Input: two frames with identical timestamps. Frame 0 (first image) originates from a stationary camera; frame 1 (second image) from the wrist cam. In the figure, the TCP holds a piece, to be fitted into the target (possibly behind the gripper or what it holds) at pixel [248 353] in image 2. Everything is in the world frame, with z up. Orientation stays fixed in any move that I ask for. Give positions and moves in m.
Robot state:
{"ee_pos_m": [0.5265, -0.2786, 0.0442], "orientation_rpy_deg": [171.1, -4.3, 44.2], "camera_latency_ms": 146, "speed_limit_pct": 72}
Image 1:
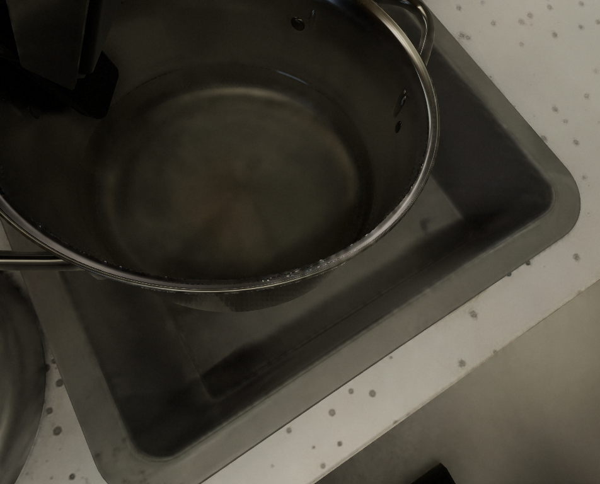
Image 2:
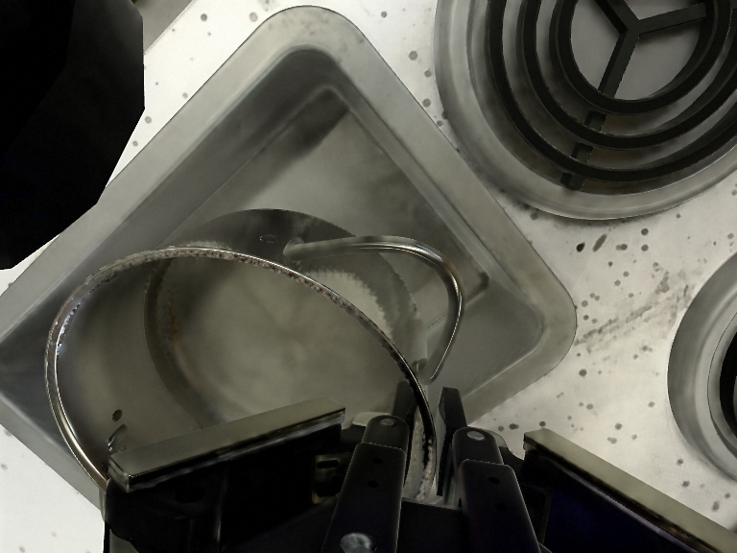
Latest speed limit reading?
72%
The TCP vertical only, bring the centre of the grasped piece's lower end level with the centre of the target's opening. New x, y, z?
[0.5265, -0.2786, 0.0360]
